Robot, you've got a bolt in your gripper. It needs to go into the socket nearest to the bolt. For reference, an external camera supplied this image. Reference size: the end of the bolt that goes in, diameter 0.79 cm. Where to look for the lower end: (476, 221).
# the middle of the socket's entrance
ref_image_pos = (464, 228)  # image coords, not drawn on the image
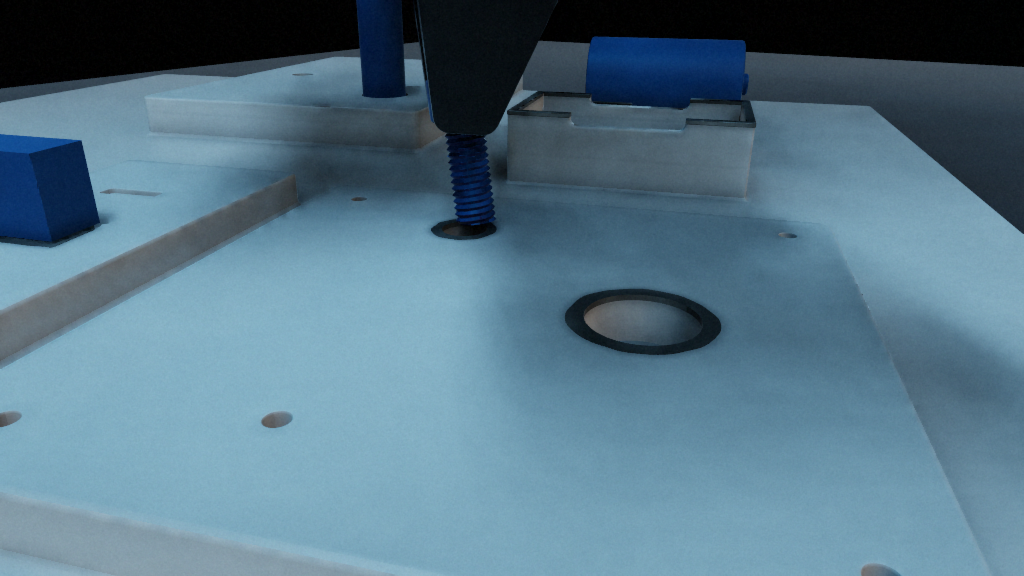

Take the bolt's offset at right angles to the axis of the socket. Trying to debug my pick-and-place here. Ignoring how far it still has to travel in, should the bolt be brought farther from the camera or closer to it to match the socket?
Closer
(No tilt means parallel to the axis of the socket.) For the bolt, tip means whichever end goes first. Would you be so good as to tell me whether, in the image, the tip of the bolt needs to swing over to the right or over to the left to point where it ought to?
It needs to swing 6.3° over to the left.
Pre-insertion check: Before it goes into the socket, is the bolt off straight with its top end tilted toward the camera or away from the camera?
Its top end is tilted 6.0° away from the camera.
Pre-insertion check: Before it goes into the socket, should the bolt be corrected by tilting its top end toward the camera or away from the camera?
Its top end should be tilted 6.0° toward the camera.
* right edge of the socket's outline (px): (487, 228)
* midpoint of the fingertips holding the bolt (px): (466, 131)
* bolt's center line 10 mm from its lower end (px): (469, 170)
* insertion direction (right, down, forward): [-0.01, 0.92, 0.39]
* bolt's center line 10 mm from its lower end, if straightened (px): (475, 171)
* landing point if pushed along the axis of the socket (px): (476, 225)
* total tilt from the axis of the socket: 8.7°
